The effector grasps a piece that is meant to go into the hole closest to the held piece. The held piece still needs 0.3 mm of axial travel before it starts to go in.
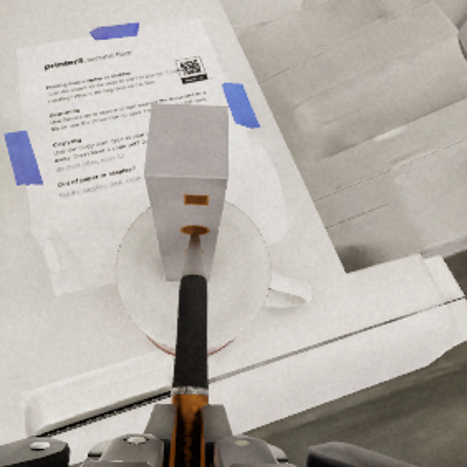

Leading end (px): (195, 234)
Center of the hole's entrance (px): (195, 230)
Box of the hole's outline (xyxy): [182, 225, 207, 234]
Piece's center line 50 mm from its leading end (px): (190, 374)
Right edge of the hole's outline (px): (207, 230)
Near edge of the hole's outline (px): (195, 225)
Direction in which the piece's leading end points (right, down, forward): [0.02, -0.80, 0.60]
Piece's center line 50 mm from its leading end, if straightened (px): (190, 376)
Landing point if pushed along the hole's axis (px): (195, 234)
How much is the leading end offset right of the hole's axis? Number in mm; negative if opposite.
0.1
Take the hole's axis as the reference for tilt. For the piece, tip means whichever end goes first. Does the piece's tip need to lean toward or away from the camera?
It needs to lean toward the camera.
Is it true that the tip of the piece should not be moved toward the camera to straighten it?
No
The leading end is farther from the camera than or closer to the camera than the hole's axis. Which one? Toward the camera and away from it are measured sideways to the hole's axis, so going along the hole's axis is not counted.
Farther
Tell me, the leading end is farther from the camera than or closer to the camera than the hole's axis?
Farther
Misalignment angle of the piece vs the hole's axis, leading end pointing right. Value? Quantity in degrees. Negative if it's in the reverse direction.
0
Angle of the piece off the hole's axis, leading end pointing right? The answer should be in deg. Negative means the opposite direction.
0
